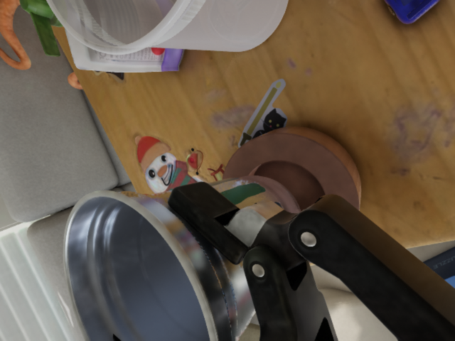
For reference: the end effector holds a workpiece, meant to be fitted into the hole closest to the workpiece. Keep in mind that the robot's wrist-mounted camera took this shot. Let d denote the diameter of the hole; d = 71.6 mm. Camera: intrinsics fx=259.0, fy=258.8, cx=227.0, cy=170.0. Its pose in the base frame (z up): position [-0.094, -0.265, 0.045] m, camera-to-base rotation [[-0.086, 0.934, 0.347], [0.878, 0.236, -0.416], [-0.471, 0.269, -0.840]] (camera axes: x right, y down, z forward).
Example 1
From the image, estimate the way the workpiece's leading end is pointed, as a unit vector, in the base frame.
[0.09, 0.12, -0.99]

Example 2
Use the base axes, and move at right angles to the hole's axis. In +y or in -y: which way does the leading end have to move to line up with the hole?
+y

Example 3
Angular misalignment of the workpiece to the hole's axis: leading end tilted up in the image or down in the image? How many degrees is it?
Down, 6°

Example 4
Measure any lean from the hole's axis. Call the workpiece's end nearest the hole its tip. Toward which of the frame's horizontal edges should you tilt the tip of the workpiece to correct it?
Toward the top edge

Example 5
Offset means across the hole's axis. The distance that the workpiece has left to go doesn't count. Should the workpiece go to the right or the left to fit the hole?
It should go to the right.

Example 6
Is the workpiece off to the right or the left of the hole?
It's off to the left.

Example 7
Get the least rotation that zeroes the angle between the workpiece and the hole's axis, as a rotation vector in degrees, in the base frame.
[-7, 5, 0]

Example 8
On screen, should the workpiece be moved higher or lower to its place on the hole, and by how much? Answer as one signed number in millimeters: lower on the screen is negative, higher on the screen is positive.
+5.8 mm

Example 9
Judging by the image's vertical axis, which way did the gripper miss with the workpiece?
Down

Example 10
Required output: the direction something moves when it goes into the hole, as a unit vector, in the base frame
[0.00, 0.00, -1.00]
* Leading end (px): (262,217)
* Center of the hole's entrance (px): (281,202)
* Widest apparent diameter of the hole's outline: 89 px
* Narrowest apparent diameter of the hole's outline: 76 px
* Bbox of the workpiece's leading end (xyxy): [227, 176, 303, 257]
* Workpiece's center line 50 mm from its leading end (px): (225,241)
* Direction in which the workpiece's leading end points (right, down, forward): [0.57, -0.15, 0.81]
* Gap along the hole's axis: 22.0 mm
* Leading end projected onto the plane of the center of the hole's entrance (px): (271,206)
